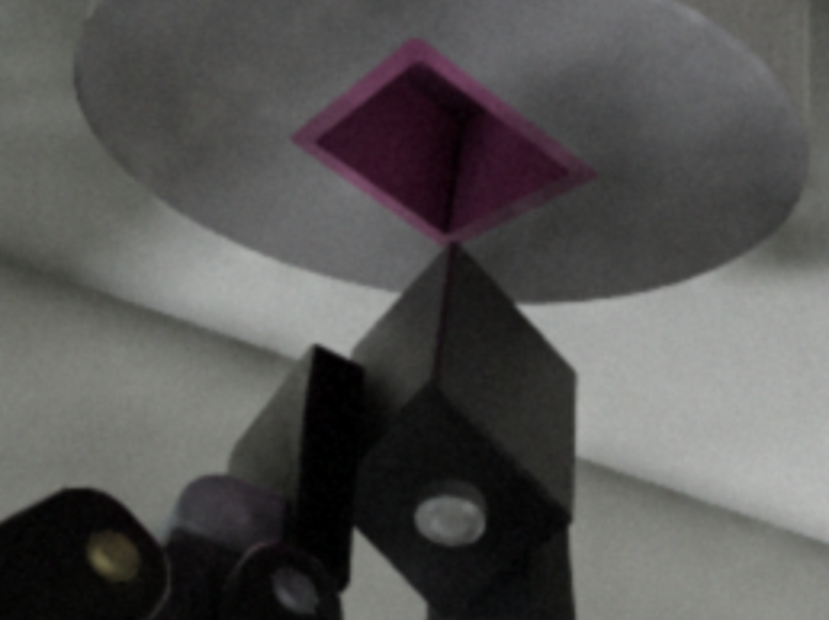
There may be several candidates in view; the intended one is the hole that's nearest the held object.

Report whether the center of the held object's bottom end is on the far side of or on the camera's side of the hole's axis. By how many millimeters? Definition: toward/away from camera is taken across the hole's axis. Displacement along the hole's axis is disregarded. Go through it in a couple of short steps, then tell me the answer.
Leading end at (458, 359), hole at (433, 156)
Gap along the axis ≈ 15.4 mm
Pushed straight in, it lands at (472, 251)
Its miss has a component of 88.4 px away from the camera
Scale that way ≈ 3.54 px/mm
Offset = 88.4 / 3.54 = 25.0 mm
=> 25.0 mm to the far side
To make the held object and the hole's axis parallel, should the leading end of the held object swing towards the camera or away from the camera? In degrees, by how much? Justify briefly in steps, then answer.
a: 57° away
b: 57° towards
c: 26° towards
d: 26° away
If it were straight, the held object would be seen about 69° from end-on
It's seen about 43° from end-on
Its tail end leans 69 - 43 = 26° towards the camera, so its leading end points away from the camera
=> c
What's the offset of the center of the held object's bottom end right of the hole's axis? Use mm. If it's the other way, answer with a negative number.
6.6
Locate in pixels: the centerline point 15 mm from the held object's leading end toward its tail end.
(447, 445)
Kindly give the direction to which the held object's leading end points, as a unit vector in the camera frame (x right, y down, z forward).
[0.10, -0.53, 0.84]
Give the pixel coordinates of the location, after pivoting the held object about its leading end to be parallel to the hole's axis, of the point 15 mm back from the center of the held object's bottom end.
(442, 473)
